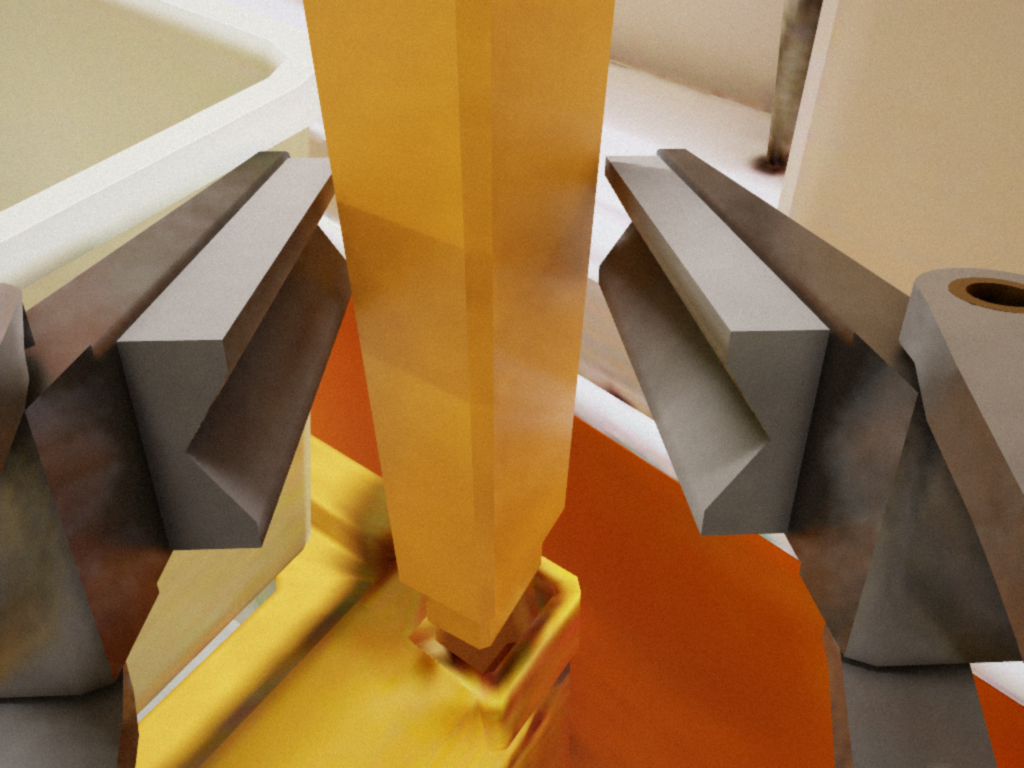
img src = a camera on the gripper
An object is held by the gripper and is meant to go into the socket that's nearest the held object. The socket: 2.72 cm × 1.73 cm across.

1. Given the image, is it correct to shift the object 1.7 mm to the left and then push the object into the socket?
Not yet. That move goes the wrong way. Swing the object's upper end 3° to the left, pivoting on its leading end. Twist it 7° clockwise, as seen from its upper end. Move the object 1.7 mm to the right. Then guide it straight in.
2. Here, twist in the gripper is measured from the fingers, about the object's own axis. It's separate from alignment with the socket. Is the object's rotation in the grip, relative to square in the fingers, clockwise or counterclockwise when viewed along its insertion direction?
Clockwise
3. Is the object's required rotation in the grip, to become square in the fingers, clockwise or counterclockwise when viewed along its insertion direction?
Counterclockwise
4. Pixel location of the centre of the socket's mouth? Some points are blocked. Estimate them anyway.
(495, 610)
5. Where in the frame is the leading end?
(485, 587)
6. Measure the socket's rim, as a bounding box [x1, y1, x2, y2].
[428, 550, 560, 679]
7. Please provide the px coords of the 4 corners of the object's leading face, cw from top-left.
(484, 529), (544, 558), (486, 653), (421, 618)
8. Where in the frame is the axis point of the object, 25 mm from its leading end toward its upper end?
(483, 520)
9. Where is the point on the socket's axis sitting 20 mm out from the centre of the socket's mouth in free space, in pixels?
(489, 562)
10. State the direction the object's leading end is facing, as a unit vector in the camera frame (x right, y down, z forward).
[-0.01, 0.71, 0.71]
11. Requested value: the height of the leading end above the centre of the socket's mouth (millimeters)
9.8
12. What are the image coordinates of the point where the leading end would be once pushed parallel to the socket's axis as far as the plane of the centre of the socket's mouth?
(488, 610)
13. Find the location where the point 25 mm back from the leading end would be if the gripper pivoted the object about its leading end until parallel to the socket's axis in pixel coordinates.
(476, 520)
